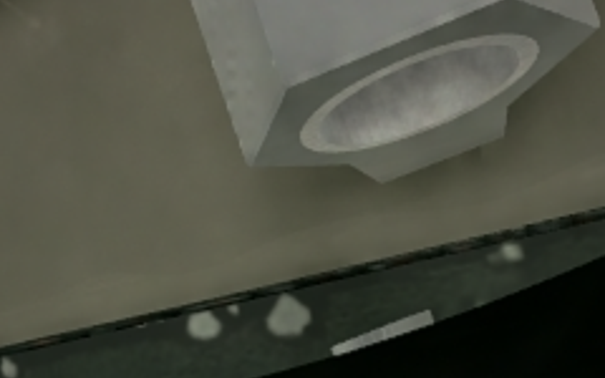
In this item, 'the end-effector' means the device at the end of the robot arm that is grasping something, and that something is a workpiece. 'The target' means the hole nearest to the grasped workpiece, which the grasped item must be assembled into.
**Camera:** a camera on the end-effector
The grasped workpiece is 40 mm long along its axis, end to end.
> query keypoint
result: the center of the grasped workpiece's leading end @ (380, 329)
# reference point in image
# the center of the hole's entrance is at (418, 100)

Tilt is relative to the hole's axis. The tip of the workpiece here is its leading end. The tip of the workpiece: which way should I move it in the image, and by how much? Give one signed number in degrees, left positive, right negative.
-2.0°
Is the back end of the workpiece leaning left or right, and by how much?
Right, 2.0°
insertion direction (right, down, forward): [-0.33, -0.94, 0.08]
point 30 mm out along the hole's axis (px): (509, 351)
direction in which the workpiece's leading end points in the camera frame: [-0.36, -0.93, 0.08]
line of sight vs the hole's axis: 73.0 deg
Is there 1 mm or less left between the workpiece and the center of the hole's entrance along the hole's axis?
no
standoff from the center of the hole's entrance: 23 mm
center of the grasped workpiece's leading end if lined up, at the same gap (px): (487, 291)
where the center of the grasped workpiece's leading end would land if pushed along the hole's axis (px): (314, 140)
